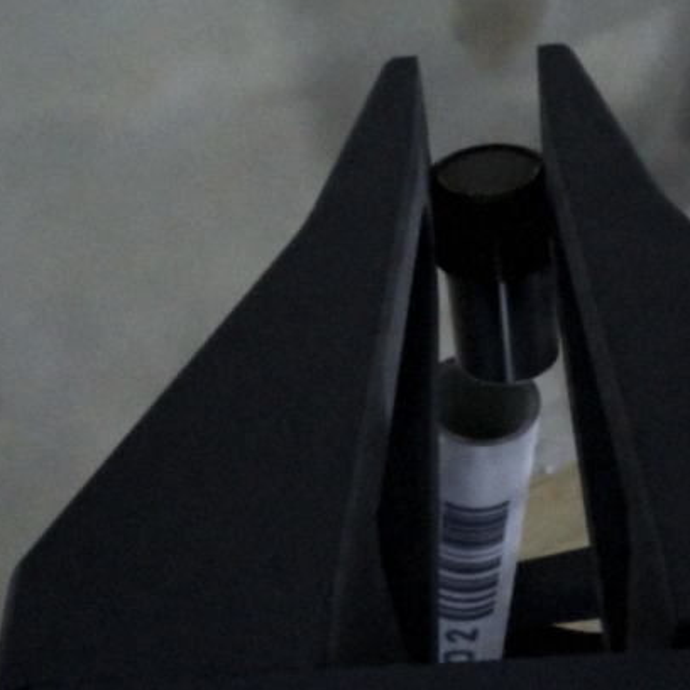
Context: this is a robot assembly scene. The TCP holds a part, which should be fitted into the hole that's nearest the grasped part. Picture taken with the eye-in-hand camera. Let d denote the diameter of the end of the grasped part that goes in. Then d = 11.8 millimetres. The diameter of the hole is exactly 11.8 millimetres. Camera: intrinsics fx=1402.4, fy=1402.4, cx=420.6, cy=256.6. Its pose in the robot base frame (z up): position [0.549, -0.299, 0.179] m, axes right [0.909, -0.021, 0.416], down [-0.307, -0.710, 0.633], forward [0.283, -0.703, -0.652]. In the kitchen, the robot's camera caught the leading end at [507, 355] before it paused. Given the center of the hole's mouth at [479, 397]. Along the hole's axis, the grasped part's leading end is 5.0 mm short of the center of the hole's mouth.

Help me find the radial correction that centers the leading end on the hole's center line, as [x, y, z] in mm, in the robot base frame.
[-3.4, 0.2, 0.6]
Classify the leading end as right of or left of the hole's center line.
Right
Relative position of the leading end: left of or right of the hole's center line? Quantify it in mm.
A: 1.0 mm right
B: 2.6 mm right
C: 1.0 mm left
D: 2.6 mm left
B
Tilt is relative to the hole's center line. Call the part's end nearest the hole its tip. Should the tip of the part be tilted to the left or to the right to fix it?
The tip should be tilted to the left.
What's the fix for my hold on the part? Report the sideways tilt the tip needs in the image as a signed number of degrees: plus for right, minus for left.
-11°
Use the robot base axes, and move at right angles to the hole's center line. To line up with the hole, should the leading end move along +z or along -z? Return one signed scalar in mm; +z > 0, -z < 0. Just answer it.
0.6
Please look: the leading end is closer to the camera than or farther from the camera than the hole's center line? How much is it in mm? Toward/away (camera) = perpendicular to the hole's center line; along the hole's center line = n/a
Farther, 2.3 mm
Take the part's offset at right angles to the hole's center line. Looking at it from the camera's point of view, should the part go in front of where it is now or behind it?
front
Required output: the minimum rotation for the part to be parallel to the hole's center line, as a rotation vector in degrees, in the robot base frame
[15, -1, -4]
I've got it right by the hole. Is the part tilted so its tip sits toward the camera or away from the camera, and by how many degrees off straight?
Tip toward the camera, 11°
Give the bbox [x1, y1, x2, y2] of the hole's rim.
[426, 358, 532, 439]
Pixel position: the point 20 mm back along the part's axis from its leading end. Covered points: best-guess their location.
[491, 201]
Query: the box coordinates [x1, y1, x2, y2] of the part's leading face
[455, 326, 560, 387]
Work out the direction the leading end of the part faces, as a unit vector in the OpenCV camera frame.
[0.12, 0.85, 0.52]
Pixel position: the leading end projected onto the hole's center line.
[482, 368]
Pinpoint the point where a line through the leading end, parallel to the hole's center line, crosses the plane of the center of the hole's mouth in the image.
[504, 385]
